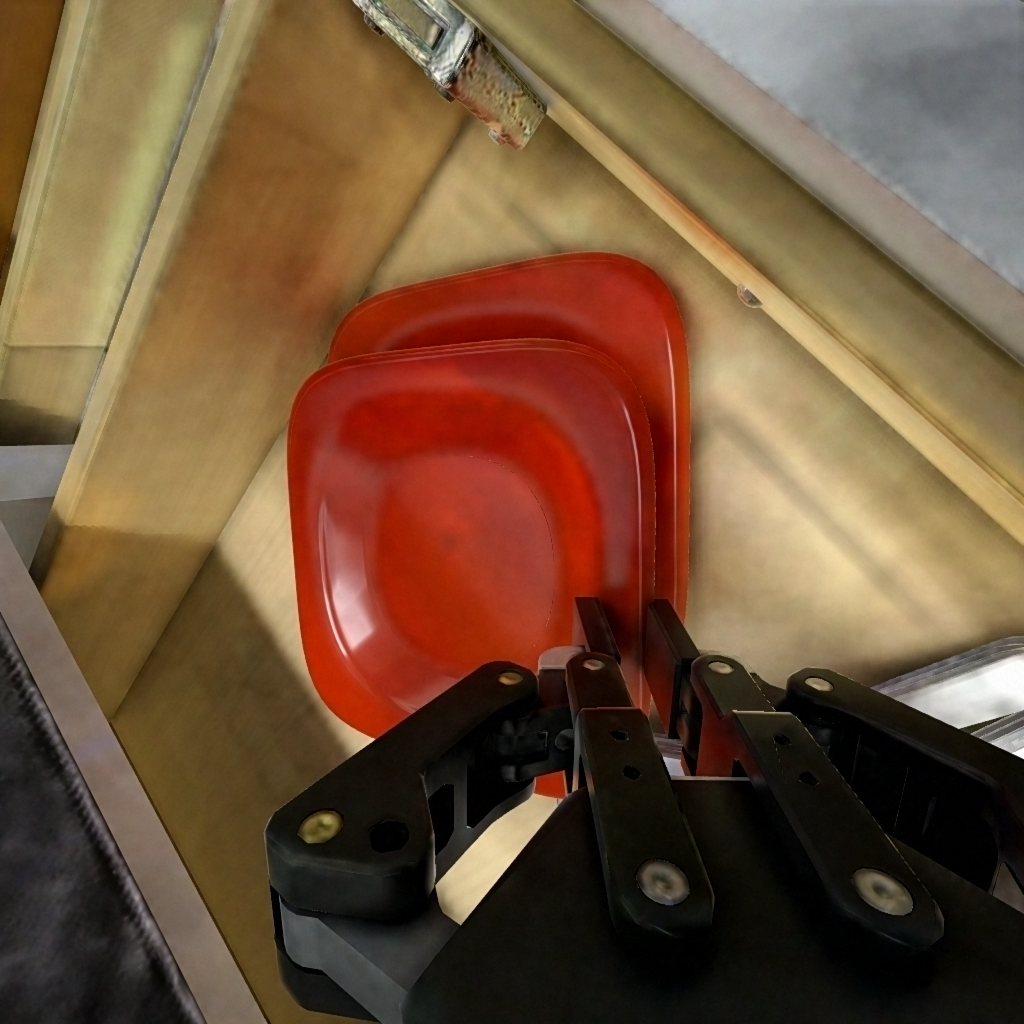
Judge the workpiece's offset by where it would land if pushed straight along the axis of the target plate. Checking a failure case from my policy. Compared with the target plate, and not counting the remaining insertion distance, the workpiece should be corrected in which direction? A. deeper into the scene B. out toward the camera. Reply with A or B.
B

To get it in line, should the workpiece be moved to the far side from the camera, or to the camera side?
To the camera side, 7 mm.

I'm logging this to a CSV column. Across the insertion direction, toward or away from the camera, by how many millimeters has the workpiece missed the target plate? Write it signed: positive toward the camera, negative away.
-7

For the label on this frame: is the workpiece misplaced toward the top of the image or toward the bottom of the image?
Bottom

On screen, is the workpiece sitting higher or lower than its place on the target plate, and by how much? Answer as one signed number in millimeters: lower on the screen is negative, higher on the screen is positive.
-25 mm

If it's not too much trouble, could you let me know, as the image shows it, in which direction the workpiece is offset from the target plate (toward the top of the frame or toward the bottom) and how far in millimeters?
Toward the bottom of the frame, 25 mm
